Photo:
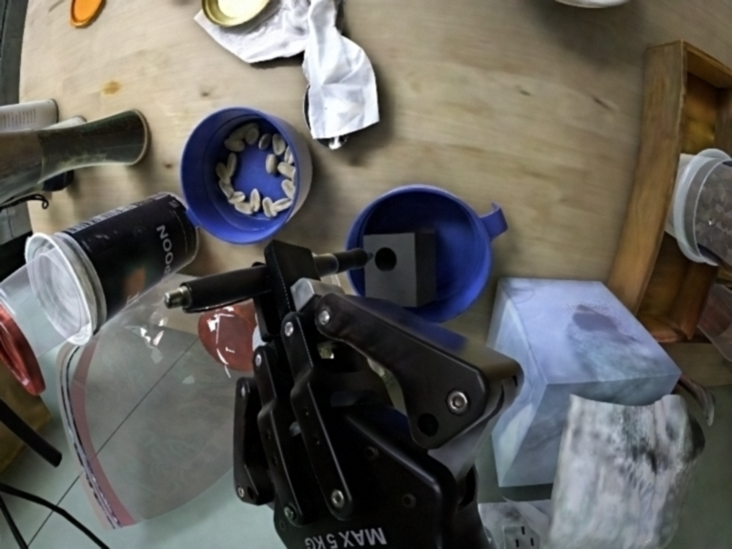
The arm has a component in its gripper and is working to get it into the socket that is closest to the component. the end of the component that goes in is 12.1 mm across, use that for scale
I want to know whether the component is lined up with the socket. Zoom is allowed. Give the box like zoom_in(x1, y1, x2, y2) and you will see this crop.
zoom_in(320, 210, 420, 310)
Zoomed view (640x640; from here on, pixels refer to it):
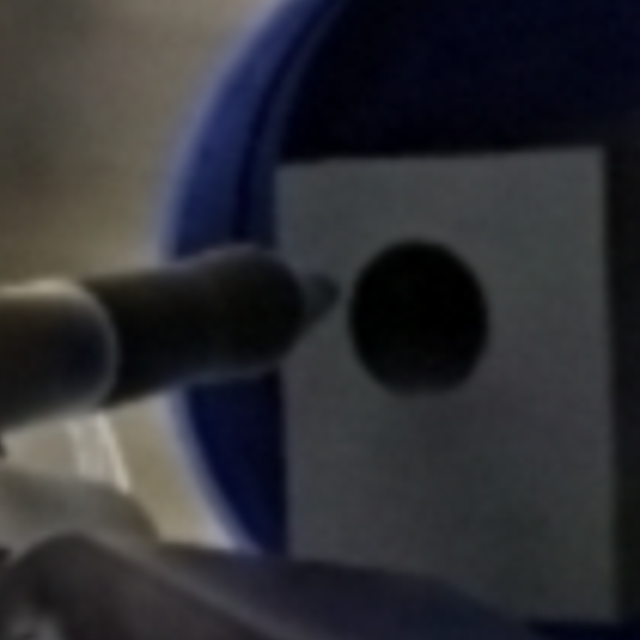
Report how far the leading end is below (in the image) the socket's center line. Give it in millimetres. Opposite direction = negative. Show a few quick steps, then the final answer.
Leading end at (329, 292), socket at (416, 320)
Gap along the axis ≈ 18.2 mm
Pushed straight in, it lands at (418, 285)
Its miss has a component of 34.6 px up in the image
Scale that way ≈ 9.37 px/mm
Offset = 34.6 / 9.37 = 3.7 mm
=> -3.7
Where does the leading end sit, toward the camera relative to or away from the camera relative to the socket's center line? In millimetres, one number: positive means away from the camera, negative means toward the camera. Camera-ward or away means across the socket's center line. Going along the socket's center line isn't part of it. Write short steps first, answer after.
Leading end at (329, 292), socket at (416, 320)
Gap along the axis ≈ 18.2 mm
Pushed straight in, it lands at (418, 285)
Its miss has a component of 5.1 px toward the camera
Scale that way ≈ 8.15 px/mm
Offset = 5.1 / 8.15 = 0.6 mm
=> -0.6
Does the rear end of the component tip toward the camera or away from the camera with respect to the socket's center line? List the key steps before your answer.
Leading end at (329, 292)
50 mm back along its center line: (31, 356)
If it were straight, that would be at (1, 320)
The difference has a component of 24.9 px toward the camera
At about 9.52 px/mm, that's 24.9 / 9.52 = 2.6 mm
Its rear end leans asin(2.6 / 50) = 3° that way, so its leading end points away from the camera
=> toward
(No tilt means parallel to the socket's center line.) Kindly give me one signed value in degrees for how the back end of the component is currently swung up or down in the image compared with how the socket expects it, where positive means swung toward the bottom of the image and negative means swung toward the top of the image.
+4°
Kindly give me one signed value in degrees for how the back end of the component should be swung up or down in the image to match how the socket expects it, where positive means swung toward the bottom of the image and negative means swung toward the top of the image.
-4°
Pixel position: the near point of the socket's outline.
(487, 313)
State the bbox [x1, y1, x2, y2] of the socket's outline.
[348, 240, 487, 399]
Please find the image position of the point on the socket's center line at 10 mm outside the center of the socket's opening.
(369, 325)
